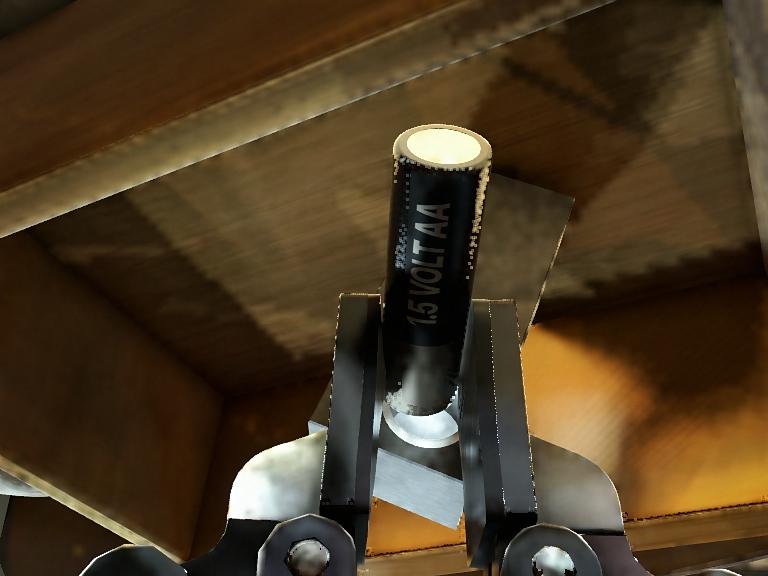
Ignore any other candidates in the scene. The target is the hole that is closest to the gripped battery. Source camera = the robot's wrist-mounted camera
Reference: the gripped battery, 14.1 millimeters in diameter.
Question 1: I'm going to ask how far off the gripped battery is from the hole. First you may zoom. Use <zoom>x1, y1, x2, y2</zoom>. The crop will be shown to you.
<zoom>190, 150, 590, 550</zoom>
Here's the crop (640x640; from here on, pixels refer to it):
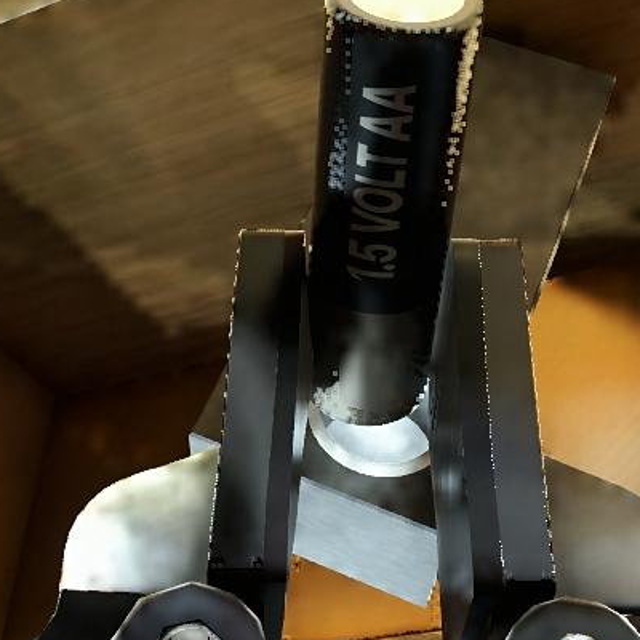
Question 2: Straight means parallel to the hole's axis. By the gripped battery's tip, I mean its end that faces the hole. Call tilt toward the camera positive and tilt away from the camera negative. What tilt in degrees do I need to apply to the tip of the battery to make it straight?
-15°
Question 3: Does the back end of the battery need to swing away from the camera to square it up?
No
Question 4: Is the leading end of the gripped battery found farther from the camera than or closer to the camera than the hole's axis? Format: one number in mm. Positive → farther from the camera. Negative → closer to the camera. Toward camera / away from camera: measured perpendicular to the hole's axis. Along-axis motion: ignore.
-0.4
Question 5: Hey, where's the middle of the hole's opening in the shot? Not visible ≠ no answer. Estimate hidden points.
(383, 405)
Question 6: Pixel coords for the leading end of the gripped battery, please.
(362, 389)
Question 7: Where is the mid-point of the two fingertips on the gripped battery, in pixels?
(373, 289)
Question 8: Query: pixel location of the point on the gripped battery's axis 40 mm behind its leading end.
(395, 92)
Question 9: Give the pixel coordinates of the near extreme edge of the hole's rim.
(375, 463)
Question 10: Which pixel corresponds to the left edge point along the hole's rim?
(320, 395)
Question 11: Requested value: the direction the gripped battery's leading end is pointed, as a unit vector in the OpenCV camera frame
[-0.05, 0.78, 0.63]
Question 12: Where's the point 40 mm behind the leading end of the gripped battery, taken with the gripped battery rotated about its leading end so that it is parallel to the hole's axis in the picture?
(391, 169)
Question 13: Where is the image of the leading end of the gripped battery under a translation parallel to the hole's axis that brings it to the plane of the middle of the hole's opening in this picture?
(360, 405)
